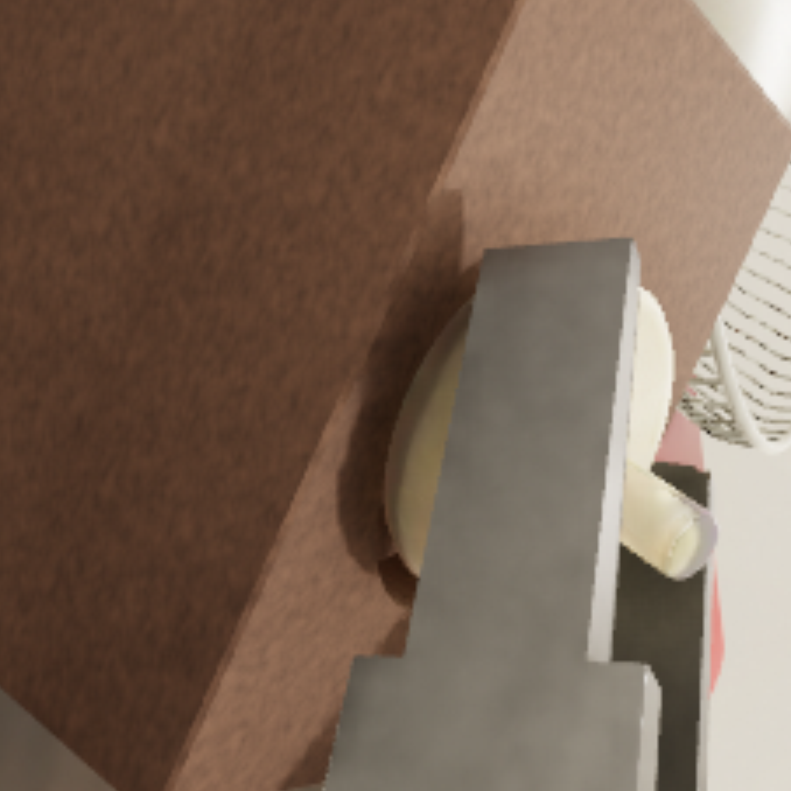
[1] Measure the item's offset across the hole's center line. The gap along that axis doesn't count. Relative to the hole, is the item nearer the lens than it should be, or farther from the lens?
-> Nearer
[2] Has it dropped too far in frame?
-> No
